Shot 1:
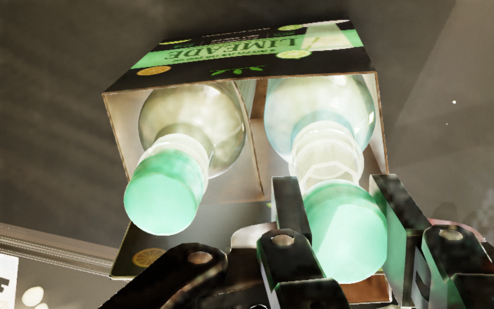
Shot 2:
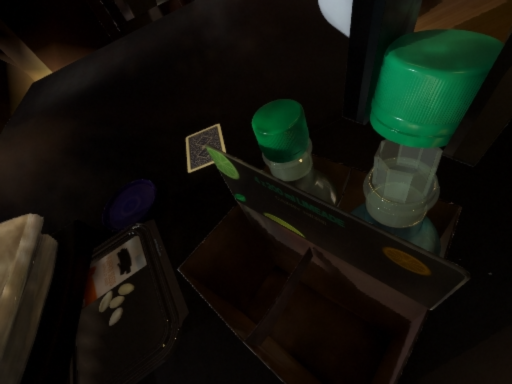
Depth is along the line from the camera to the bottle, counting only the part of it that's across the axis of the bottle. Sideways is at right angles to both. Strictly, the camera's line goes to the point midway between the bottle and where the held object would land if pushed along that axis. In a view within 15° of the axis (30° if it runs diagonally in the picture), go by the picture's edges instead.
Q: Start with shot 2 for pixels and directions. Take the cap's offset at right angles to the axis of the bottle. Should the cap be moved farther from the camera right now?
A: Yes
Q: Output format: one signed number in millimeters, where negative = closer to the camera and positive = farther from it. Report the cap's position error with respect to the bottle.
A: -1.9
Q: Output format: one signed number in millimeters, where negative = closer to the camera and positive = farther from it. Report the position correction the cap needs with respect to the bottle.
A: 1.9
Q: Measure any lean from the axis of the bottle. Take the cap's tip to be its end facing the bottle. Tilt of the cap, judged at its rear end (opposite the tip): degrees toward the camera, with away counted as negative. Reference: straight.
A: -8°
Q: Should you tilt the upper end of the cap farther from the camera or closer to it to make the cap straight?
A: closer
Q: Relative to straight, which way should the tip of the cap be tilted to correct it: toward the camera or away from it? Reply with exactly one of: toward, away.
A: away
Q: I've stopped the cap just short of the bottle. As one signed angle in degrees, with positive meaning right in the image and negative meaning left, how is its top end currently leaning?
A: 7°
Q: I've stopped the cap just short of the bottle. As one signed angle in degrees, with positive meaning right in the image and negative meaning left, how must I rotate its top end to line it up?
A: -7°
